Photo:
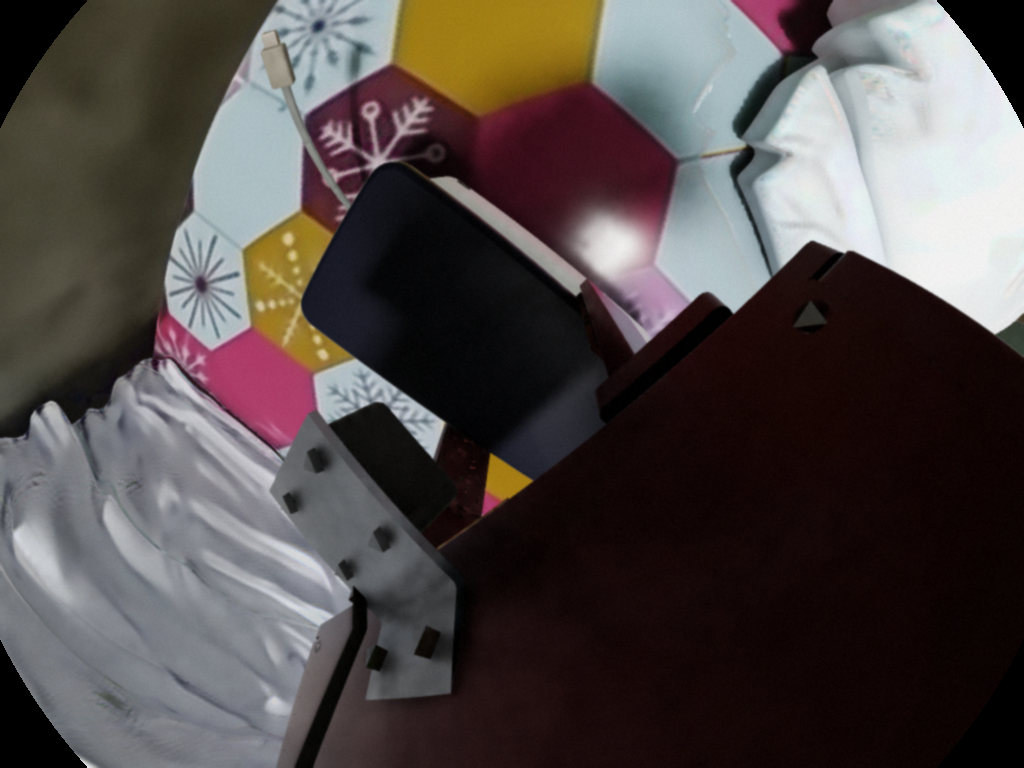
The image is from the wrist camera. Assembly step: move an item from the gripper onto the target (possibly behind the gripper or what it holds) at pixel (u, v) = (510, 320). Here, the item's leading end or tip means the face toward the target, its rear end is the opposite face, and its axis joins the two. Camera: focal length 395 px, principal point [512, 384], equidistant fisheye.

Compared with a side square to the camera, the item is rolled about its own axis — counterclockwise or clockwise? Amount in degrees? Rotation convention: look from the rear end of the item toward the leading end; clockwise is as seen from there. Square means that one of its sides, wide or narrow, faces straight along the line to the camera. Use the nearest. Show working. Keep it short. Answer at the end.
Across its leading end, its midline runs from [340, 234] to [628, 454]
Square to the camera, that would run from [319, 311] to [675, 397]
So it's rolled about 26° clockwise
Answer: Clockwise, 26°

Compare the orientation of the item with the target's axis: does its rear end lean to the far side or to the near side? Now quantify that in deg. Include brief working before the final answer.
Leading end at [497, 352]
10 mm back along its center line: [494, 365]
If it were straight, that would be at [493, 365]
The difference has a component of 0.4 px to the near side
At about 2.46 px/mm, that's 0.4 / 2.46 = 0.2 mm
Its rear end leans asin(0.2 / 10) = 1° that way, so its leading end points to the far side
Answer: Near side, 1°

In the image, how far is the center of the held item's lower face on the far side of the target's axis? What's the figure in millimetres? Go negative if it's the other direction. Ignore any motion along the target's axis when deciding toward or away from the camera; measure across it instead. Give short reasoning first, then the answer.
Leading end at [497, 352], target at [510, 320]
Gap along the axis ≈ 40.0 mm
Pushed straight on, it lands at [509, 314]
Its miss has a component of 5.9 px to the near side
Scale that way ≈ 1.97 px/mm
Offset = 5.9 / 1.97 = 3.0 mm
Answer: -3.0

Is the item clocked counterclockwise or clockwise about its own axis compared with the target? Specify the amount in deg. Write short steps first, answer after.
Across its leading end, its midline runs from [340, 234] to [628, 454]
Matched to the target, that would run from [337, 240] to [633, 450]
So it's rolled about 2° clockwise
Answer: Clockwise, 2°

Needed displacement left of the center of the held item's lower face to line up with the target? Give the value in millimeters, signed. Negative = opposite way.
-1.2

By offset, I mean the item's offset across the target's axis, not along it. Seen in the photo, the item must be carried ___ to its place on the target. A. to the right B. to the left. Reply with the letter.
A

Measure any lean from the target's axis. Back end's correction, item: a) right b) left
b

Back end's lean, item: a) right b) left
a
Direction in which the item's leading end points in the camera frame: [0.08, -0.51, 0.86]
